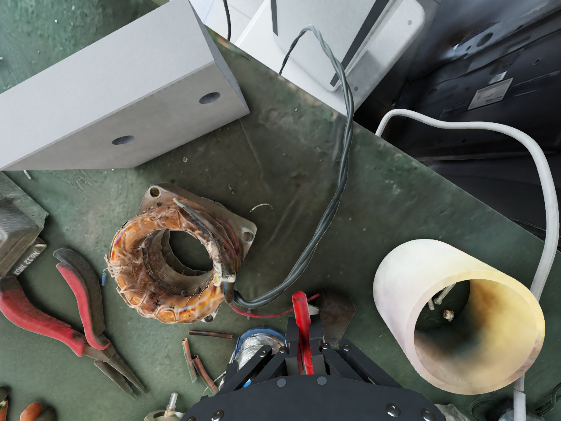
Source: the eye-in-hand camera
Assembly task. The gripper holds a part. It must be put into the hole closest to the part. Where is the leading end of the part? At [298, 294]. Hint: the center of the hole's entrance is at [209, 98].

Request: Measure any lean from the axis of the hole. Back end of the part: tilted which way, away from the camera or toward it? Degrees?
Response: Away from the camera, 5°
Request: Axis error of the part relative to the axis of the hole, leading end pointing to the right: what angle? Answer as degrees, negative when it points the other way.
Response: 12
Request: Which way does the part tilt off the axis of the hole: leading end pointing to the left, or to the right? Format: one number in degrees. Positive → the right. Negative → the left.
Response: 12
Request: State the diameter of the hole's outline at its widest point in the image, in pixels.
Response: 23 px
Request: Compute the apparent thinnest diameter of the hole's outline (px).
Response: 9 px
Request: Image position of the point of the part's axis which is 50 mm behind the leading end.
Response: [312, 364]
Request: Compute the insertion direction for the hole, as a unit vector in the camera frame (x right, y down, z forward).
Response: [-0.39, -0.90, -0.17]
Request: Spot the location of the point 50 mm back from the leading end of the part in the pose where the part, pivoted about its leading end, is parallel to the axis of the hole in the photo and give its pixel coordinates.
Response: [329, 363]
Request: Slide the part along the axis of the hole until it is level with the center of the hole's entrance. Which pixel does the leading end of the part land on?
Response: [209, 98]
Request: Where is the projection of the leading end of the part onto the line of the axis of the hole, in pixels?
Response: [298, 294]
